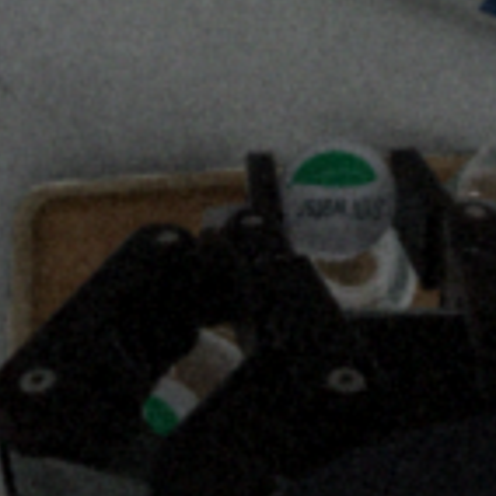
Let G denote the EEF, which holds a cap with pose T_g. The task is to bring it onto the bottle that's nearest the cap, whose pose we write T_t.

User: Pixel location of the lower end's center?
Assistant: (330, 202)
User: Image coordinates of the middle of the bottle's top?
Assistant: (349, 249)
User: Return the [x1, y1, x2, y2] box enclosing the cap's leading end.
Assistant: [272, 146, 388, 260]
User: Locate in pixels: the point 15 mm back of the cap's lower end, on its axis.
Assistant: (337, 194)
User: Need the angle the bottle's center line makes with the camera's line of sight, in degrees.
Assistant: 7 deg
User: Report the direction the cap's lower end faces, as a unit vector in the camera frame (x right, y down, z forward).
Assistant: [0.06, 0.23, 0.97]
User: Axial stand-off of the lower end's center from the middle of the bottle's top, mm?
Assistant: Hard to tell from nearly end-on: roughly 0 to 19 mm. A side view would help.
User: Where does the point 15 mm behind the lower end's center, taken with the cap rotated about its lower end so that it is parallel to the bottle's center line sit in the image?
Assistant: (333, 193)
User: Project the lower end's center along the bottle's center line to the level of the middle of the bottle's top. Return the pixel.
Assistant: (328, 208)
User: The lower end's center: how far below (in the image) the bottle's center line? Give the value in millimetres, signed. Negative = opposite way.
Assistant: -12
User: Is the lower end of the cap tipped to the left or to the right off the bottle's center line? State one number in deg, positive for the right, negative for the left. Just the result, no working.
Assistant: -4
